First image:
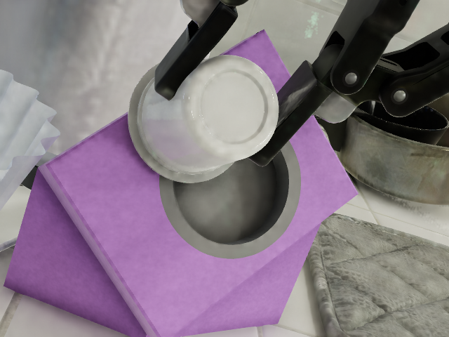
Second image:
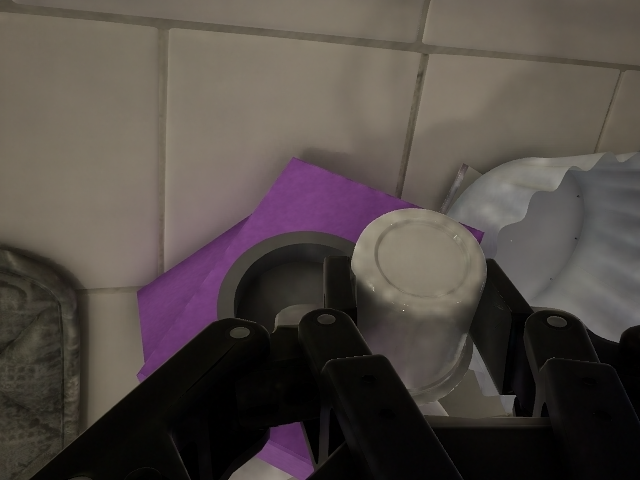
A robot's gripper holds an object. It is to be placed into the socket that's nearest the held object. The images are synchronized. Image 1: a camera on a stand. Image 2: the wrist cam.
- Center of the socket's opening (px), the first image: (232,181)
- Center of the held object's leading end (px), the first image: (189,119)
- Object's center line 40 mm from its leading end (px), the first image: (228,108)
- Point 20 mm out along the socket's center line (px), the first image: (252,180)
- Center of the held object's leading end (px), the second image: (396,333)
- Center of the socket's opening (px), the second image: (308,303)
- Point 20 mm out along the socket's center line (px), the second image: (311,271)
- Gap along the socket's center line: 1.2 mm
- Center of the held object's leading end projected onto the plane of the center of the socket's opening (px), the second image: (395,335)
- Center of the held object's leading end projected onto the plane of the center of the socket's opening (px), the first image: (188,119)

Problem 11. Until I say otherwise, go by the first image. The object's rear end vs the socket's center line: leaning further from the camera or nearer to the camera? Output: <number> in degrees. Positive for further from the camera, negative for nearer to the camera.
+1

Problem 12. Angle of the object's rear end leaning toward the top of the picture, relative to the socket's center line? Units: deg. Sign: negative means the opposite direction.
-1

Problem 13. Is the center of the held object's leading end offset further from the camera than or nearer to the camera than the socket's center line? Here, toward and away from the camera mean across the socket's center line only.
Nearer

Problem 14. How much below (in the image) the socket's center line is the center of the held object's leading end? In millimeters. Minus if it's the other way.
-27.4

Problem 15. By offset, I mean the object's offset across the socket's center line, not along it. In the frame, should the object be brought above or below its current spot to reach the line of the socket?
Below

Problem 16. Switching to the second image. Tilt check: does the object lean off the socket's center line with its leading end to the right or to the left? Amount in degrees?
Right, 1°
